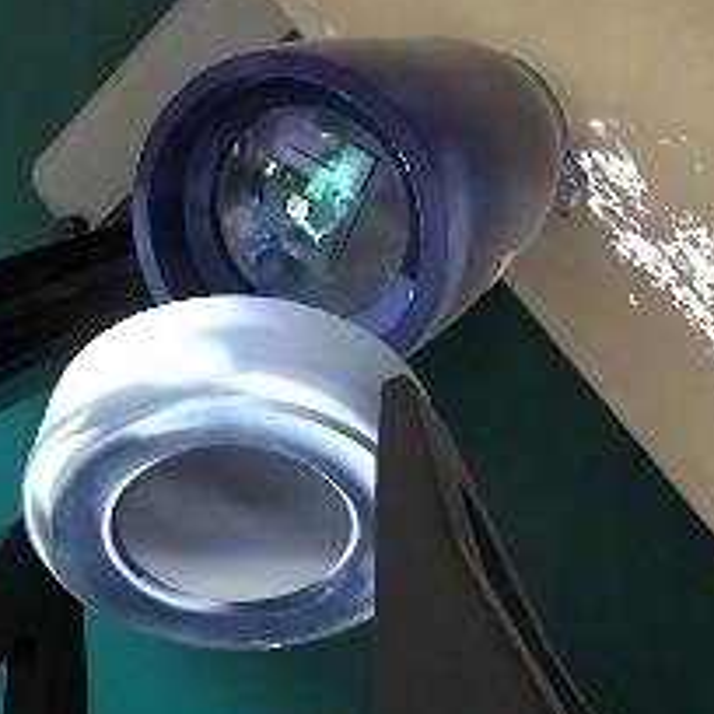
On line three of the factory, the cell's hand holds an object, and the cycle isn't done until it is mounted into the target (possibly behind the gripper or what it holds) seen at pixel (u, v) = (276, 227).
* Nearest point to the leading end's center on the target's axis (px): (152, 280)
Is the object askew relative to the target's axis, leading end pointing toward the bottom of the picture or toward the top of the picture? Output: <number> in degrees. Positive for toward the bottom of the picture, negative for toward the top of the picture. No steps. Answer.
-22
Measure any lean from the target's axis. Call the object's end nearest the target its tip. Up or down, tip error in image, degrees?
Up 22°
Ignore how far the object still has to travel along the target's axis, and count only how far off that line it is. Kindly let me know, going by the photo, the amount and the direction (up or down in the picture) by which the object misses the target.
Down, 25 mm
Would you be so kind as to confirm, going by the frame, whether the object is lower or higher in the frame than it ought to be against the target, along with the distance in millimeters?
Lower, 25 mm
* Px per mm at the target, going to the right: 4.4
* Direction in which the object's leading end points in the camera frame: [-0.02, -0.49, 0.87]
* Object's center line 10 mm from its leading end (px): (238, 502)
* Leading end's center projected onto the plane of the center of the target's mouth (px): (349, 355)
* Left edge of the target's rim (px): (148, 215)
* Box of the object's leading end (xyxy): [47, 296, 436, 570]
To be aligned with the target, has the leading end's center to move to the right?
No
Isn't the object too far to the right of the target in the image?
Yes
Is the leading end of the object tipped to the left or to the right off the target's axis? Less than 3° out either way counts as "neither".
Left
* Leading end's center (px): (244, 448)
